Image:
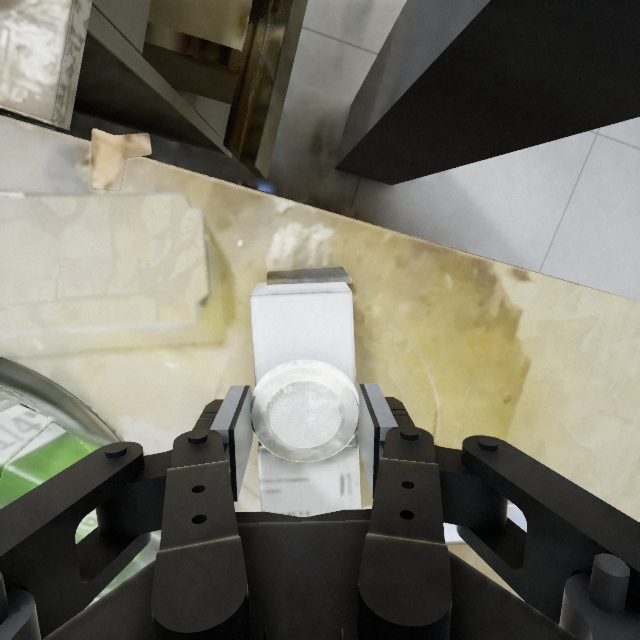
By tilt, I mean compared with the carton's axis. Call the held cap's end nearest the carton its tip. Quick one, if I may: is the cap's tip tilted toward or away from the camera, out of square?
Toward
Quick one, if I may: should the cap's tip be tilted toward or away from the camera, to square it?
Away
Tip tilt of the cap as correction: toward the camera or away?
As correction, the tip should be tilted 5° away from the camera.
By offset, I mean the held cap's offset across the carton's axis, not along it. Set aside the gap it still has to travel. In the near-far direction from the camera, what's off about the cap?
It's too far from the camera.
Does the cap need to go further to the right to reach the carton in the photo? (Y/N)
Y
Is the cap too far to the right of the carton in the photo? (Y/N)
N
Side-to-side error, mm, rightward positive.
-1 mm
